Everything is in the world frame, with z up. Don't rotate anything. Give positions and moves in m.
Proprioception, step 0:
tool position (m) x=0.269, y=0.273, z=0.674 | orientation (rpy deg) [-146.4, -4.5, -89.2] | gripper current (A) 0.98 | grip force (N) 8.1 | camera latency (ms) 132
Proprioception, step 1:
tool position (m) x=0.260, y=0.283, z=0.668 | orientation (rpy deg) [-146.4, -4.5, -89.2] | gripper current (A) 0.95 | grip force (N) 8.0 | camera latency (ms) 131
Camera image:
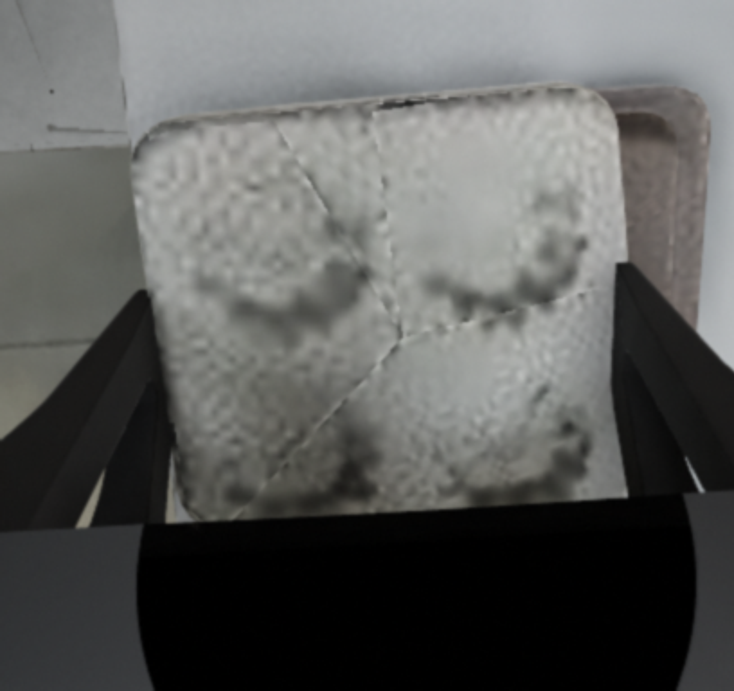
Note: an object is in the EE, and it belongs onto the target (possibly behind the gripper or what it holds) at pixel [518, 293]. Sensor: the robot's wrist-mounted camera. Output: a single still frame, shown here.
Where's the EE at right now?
x=0.260, y=0.283, z=0.668
